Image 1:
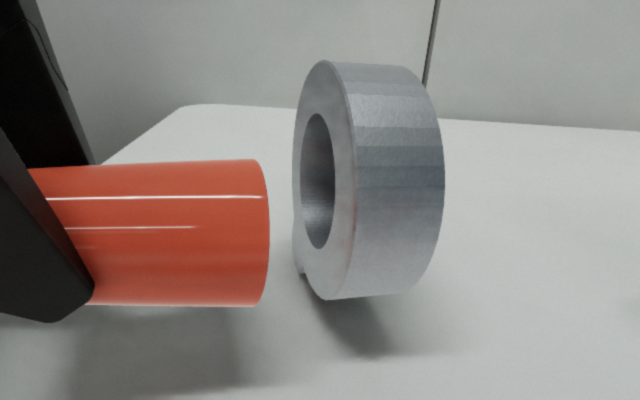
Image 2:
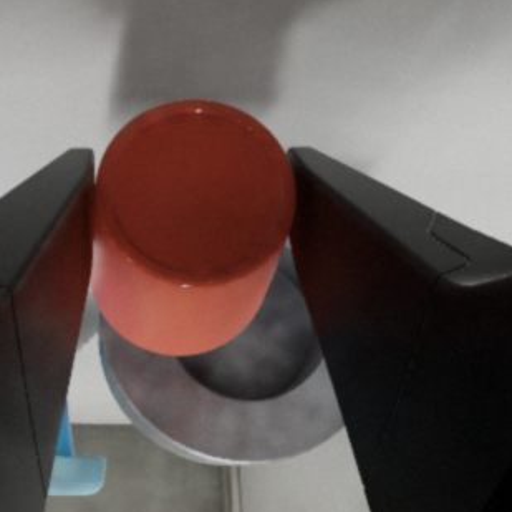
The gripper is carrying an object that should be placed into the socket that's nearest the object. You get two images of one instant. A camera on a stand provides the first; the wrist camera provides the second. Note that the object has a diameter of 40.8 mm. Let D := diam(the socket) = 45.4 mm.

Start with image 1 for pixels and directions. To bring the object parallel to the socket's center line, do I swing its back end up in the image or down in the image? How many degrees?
Down, 2 degrees

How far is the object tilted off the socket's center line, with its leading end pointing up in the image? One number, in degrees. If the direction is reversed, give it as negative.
-2

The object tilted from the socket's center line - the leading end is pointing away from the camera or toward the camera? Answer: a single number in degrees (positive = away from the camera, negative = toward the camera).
6

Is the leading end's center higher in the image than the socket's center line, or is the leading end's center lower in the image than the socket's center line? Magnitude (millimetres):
Lower, 14.7 mm

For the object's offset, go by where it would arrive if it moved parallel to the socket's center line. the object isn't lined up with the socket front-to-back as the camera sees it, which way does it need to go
back, away from the camera

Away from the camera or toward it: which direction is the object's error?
Toward the camera.

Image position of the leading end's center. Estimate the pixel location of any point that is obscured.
[251, 231]

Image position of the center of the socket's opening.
[314, 181]

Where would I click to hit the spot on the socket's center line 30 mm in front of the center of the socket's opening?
[223, 183]

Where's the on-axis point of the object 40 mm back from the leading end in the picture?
[89, 234]

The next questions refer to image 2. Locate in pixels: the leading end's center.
[179, 267]

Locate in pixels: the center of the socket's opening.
[250, 316]

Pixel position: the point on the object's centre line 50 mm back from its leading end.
[195, 194]

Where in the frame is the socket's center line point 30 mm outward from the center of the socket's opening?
[282, 283]

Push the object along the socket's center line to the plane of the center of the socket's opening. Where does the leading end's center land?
[167, 294]

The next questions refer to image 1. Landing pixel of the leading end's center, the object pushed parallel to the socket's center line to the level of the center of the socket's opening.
[331, 227]

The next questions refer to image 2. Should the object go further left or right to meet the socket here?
right
